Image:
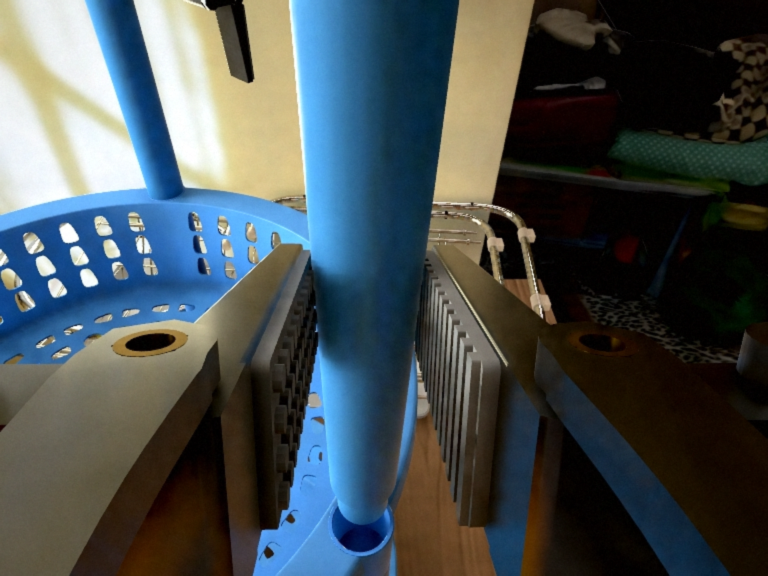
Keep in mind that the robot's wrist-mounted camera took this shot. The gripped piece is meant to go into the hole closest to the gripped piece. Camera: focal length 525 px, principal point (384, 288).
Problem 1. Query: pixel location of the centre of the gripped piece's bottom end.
(362, 499)

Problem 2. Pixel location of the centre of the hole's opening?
(361, 522)

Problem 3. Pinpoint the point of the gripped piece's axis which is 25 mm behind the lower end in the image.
(363, 467)

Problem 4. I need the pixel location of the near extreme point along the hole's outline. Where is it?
(361, 551)

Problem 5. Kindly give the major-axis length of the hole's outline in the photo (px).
58

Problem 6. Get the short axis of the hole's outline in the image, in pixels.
56

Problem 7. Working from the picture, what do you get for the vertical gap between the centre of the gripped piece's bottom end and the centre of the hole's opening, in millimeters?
4

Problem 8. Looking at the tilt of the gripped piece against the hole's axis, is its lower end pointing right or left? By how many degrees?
1 degree left

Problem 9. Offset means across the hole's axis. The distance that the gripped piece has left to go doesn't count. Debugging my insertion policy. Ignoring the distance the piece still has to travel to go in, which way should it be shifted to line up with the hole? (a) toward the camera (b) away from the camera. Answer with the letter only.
a

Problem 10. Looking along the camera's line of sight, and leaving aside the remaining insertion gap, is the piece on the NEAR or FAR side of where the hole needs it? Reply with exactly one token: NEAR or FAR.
FAR

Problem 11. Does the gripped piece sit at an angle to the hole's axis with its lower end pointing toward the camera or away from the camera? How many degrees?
3 degrees away

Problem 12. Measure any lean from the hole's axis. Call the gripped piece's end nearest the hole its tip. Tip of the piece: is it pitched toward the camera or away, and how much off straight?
Away, 3°

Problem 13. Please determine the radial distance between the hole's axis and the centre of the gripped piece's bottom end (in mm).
6
